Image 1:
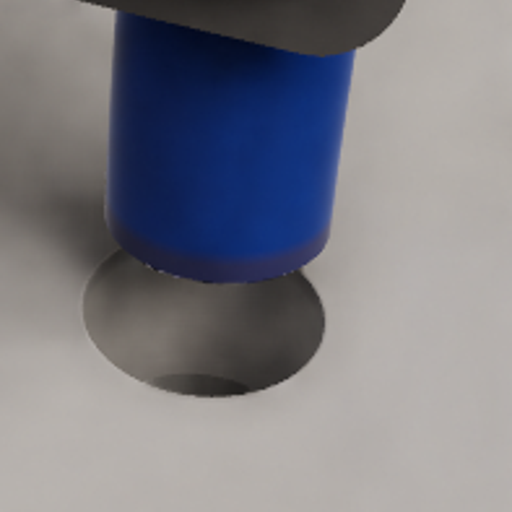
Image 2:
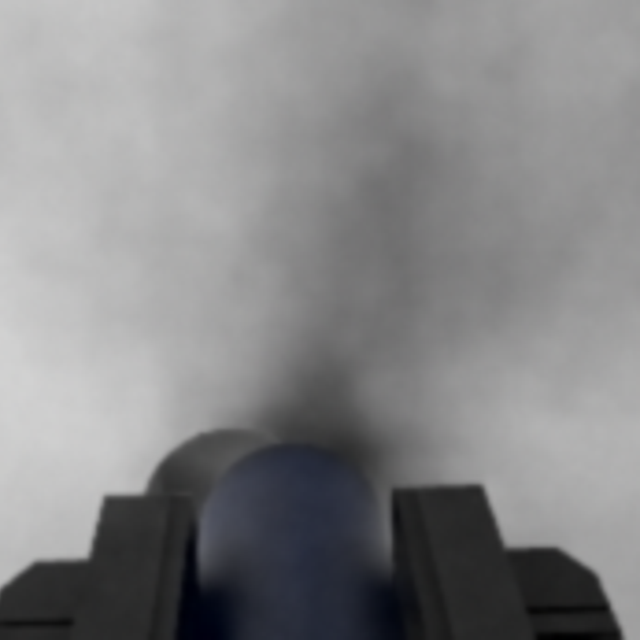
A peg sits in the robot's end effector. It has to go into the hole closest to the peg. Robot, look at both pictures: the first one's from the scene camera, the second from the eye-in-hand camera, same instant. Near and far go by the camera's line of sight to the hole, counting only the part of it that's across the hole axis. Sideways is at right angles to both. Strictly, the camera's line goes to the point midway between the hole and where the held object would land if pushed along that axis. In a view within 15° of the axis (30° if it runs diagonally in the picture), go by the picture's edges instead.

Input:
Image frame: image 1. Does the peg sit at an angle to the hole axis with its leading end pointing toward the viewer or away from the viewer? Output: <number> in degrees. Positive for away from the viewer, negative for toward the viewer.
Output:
-4.6

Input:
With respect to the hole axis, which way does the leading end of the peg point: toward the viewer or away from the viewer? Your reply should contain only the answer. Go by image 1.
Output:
Toward

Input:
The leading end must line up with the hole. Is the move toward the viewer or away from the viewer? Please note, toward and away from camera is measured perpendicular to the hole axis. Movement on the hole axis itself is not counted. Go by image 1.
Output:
Toward

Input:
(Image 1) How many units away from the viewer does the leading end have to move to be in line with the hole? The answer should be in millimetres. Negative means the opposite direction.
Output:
-5.3
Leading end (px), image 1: (217, 222)
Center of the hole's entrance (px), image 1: (203, 308)
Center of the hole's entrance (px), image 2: (235, 522)
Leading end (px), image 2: (293, 533)
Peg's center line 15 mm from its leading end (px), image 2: (296, 592)
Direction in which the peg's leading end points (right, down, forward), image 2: [0.03, -0.04, 1.00]
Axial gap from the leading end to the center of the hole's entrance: 3.3 mm
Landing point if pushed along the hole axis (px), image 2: (295, 520)
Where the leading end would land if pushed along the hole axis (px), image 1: (214, 260)

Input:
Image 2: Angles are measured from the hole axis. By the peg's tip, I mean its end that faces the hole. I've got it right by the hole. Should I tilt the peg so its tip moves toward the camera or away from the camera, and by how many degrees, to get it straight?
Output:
Tip toward the camera, 2.8°
